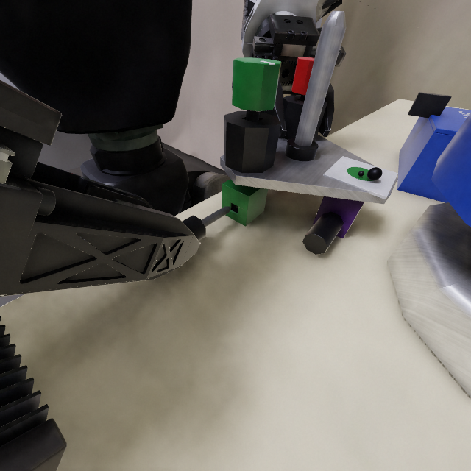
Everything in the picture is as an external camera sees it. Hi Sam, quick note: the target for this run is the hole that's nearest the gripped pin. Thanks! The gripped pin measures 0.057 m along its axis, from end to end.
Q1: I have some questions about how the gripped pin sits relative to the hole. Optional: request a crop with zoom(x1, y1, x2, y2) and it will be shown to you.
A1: zoom(160, 160, 260, 260)
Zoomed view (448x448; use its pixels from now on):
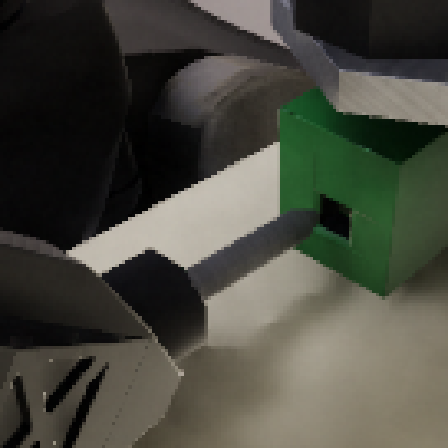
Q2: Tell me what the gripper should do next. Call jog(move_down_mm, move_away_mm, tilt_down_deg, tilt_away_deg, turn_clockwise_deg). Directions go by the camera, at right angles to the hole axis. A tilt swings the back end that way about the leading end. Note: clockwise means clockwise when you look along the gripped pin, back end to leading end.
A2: jog(2.1, 1.5, 3, 3, 0)
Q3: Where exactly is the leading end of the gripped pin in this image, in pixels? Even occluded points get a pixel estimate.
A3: (315, 214)
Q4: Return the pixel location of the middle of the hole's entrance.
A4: (333, 219)
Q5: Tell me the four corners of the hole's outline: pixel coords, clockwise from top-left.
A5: (318, 194), (349, 210), (348, 243), (317, 227)
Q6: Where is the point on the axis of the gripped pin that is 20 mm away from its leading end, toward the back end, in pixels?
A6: (221, 270)
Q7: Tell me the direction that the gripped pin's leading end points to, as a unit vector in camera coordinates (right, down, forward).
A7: [0.63, -0.46, 0.62]
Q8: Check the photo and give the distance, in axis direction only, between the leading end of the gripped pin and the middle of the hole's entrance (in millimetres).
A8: 3.4
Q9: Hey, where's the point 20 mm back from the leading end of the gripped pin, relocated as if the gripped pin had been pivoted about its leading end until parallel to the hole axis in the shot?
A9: (221, 278)
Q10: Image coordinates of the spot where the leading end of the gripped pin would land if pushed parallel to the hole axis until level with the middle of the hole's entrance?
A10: (330, 204)
